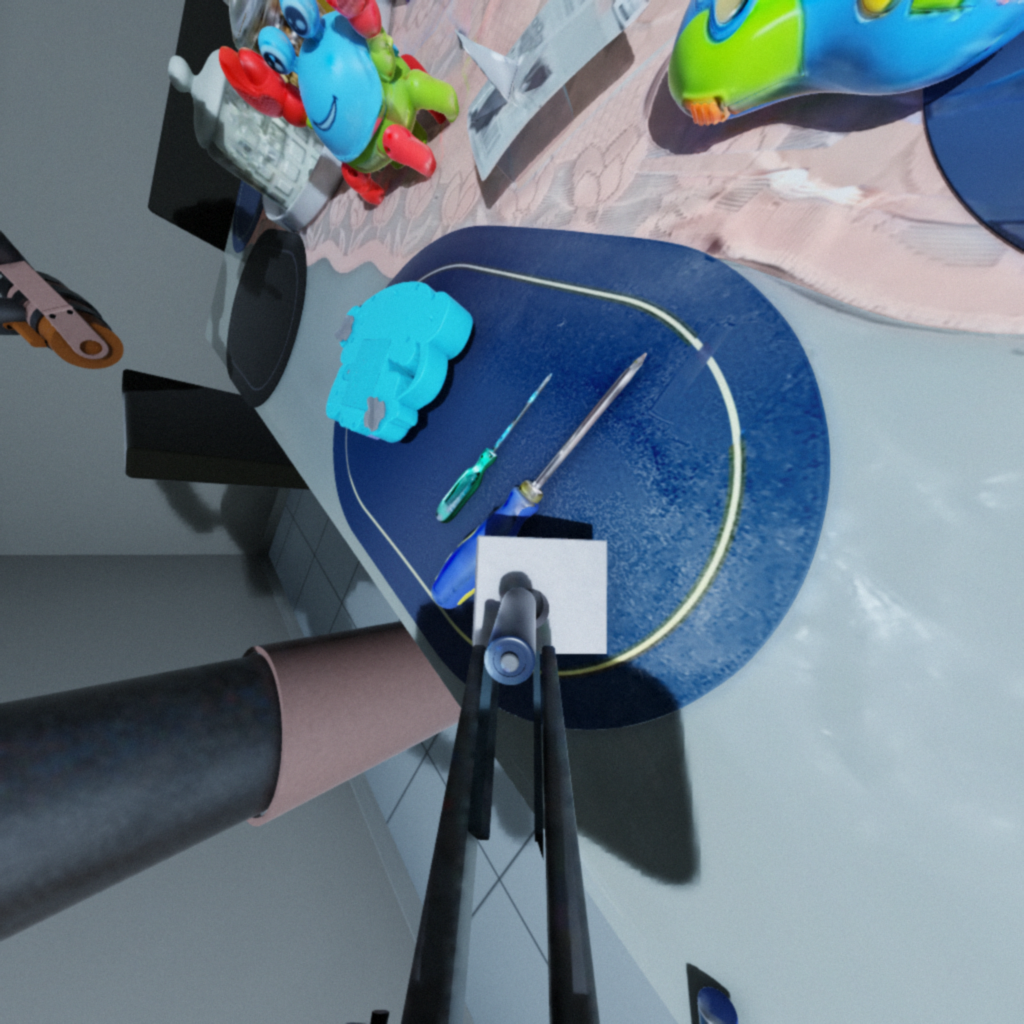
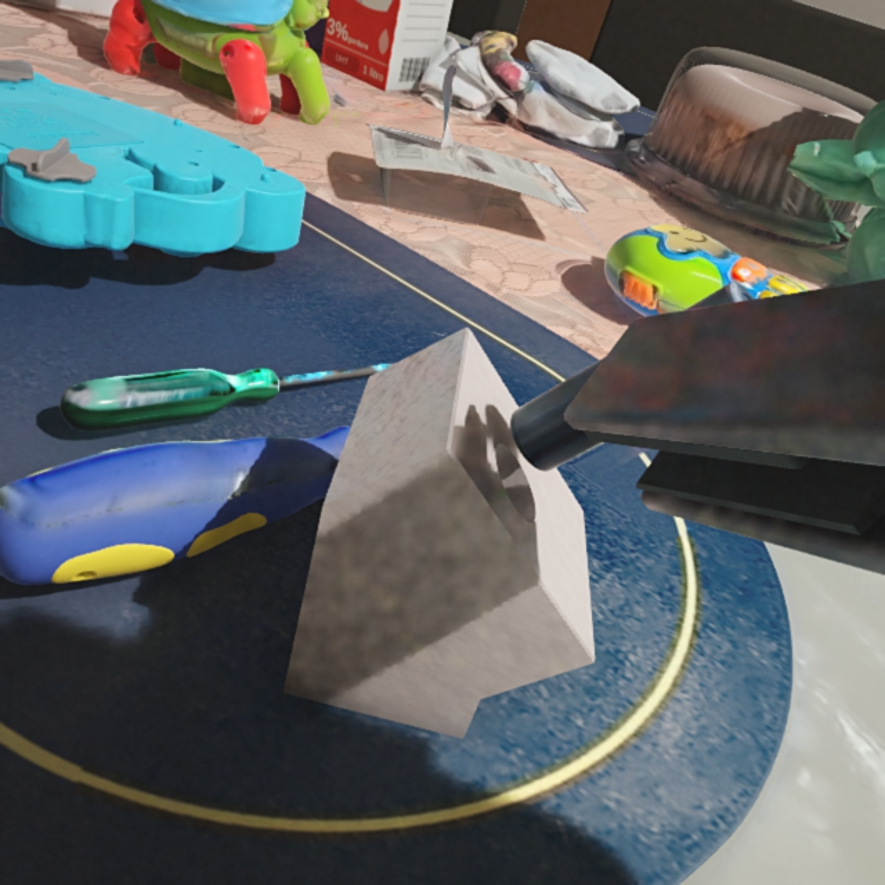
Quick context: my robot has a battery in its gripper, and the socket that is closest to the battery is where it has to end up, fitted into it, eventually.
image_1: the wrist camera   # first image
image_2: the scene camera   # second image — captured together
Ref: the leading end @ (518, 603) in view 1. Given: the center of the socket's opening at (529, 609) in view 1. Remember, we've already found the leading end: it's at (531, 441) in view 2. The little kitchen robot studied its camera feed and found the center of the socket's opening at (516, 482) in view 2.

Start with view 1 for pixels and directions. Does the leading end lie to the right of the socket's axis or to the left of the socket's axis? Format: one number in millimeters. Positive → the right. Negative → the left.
-6
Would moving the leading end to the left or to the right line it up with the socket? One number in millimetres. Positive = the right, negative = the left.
+6
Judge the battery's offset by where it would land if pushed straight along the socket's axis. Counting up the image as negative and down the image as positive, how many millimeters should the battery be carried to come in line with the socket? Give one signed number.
+3 mm
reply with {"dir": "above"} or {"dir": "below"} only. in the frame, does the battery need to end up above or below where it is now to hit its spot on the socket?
{"dir": "below"}
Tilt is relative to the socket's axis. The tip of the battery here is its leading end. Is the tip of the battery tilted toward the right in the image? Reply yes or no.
yes
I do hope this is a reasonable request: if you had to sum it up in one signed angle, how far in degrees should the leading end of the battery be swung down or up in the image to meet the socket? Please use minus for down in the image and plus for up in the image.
-9.0°
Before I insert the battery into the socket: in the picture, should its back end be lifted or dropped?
Lifted
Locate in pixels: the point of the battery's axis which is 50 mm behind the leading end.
(509, 662)
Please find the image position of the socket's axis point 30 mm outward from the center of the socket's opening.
(544, 623)
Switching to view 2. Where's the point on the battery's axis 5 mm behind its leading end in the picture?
(550, 430)
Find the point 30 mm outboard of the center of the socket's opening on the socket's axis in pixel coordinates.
(654, 424)
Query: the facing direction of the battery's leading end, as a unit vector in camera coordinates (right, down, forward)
[-0.71, 0.43, 0.56]
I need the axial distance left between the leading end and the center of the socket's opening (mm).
6 mm
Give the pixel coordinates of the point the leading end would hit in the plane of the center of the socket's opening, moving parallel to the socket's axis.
(503, 453)
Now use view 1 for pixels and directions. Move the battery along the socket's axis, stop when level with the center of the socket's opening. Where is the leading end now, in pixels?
(516, 601)
